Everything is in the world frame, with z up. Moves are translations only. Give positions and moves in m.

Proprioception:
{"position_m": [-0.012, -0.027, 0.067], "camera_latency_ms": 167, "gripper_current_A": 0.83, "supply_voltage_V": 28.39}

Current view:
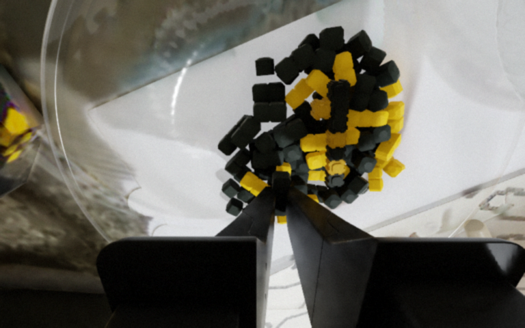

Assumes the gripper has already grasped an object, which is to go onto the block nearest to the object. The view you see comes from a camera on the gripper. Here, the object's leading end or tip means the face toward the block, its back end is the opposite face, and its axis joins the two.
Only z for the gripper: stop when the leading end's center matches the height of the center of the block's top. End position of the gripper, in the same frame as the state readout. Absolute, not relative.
[-0.012, -0.027, 0.060]
